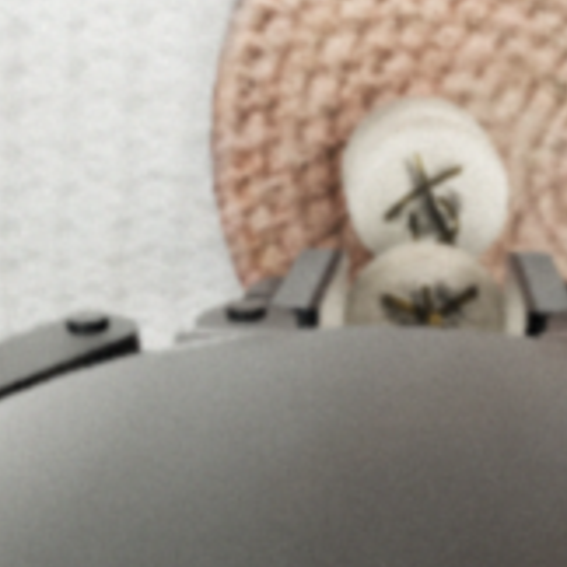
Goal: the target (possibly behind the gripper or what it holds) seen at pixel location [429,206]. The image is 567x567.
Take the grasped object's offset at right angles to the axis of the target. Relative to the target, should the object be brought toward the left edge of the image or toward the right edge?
It should be brought toward the right edge.
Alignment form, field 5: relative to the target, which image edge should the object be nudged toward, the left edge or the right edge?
Right edge
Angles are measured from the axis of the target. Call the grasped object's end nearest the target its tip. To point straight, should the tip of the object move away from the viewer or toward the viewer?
toward
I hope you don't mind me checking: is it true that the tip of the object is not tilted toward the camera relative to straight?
Yes
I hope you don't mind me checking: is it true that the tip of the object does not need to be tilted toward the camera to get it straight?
No
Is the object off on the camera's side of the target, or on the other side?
the other side
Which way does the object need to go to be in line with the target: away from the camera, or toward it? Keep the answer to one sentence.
It needs to go toward the camera.
